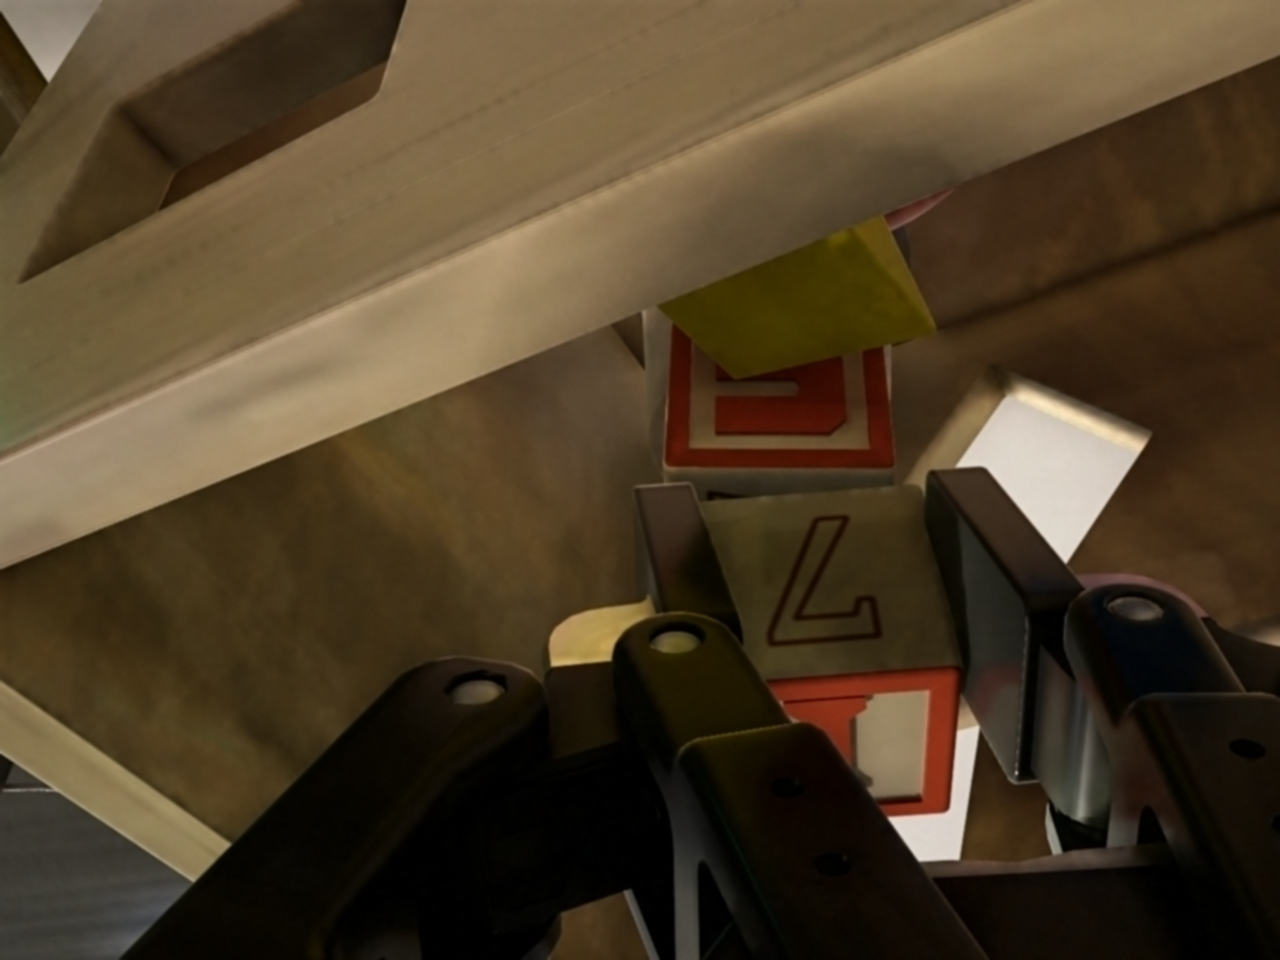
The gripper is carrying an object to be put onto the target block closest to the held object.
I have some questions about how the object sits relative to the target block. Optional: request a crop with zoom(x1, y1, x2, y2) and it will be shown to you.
zoom(540, 330, 1030, 820)
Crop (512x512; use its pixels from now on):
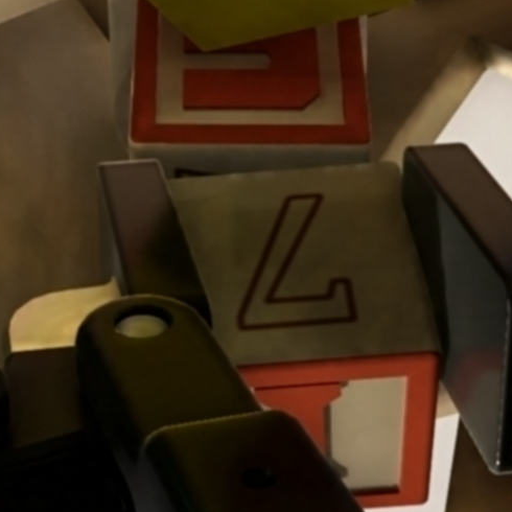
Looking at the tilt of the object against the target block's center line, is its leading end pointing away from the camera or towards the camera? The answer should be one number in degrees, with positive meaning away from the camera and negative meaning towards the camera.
1
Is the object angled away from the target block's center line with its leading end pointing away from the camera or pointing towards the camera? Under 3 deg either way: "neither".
neither
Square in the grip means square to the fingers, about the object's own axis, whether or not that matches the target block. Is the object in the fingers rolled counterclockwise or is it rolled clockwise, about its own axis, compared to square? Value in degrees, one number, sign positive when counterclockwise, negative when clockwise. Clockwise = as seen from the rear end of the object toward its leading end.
6
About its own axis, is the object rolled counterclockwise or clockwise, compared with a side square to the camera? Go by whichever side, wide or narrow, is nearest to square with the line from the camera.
clockwise
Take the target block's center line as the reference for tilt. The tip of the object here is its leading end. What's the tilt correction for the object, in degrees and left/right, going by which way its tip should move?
4° right
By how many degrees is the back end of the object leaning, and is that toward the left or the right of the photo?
4°, toward the right.
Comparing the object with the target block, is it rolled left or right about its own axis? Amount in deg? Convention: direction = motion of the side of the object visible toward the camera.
left, 3 deg
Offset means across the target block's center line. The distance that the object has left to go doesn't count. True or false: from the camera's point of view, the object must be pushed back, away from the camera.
False
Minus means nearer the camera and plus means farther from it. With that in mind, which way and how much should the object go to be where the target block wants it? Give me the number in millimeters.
-1.6 mm
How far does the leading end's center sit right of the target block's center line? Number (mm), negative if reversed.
3.8
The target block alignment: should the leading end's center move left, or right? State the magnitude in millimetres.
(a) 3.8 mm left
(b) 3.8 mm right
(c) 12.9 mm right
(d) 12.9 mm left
a
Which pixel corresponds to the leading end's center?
(277,249)
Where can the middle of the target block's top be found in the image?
(247,224)
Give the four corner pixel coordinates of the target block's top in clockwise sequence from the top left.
(127,140), (374,141), (356,299), (134,297)
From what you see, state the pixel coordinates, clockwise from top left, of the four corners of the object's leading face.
(152,176), (399,156), (391,315), (168,332)
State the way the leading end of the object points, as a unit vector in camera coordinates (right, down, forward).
[-0.02, -0.69, 0.72]
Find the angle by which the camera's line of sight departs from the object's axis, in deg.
48 deg
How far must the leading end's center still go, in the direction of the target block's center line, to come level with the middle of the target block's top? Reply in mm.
3.0 mm
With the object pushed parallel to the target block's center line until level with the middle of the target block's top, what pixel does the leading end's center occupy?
(276,231)
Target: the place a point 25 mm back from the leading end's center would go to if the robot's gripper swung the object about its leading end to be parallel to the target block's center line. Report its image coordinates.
(283,411)
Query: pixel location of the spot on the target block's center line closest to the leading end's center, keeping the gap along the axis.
(247,241)
